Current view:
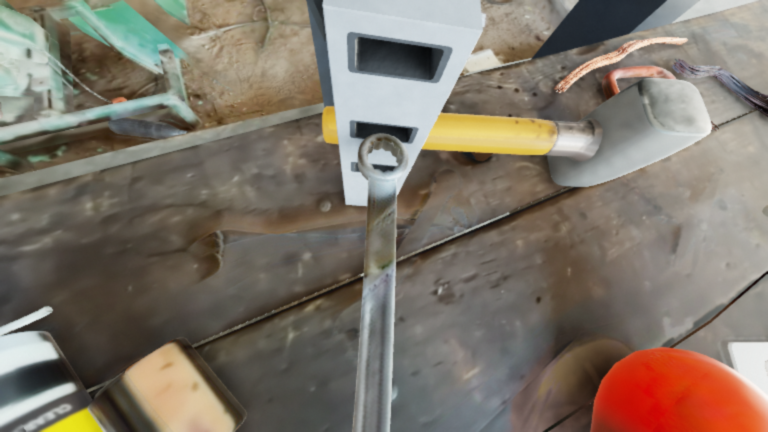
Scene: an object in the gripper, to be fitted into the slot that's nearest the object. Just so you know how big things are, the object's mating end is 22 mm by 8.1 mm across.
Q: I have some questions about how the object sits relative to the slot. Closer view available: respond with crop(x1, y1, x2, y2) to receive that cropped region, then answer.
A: crop(260, 60, 530, 330)
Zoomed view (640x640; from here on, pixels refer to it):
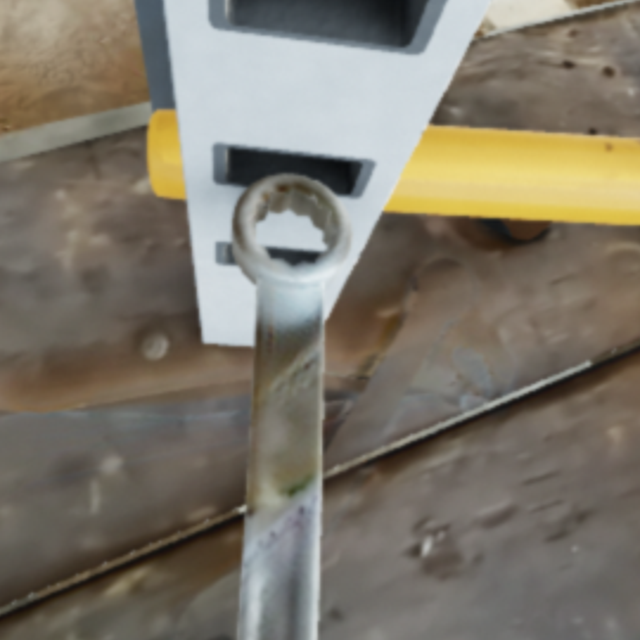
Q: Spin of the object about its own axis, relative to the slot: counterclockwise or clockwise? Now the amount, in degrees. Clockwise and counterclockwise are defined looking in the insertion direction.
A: clockwise, 1°
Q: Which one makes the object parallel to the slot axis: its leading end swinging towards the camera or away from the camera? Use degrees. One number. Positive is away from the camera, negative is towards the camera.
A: -1
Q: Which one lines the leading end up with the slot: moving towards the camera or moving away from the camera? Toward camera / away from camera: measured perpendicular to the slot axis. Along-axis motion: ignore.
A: towards
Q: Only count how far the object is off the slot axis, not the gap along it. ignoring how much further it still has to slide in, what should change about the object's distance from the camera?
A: make it closer
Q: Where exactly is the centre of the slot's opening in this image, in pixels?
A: (292, 172)
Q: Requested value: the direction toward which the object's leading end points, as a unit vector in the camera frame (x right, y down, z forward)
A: [0.05, -0.96, 0.28]
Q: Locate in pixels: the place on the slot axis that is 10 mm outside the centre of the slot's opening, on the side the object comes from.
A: (289, 221)
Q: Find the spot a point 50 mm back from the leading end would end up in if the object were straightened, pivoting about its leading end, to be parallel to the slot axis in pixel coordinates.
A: (280, 446)
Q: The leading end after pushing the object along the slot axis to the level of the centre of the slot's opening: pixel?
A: (291, 183)
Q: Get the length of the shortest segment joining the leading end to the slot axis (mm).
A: 3.5 mm
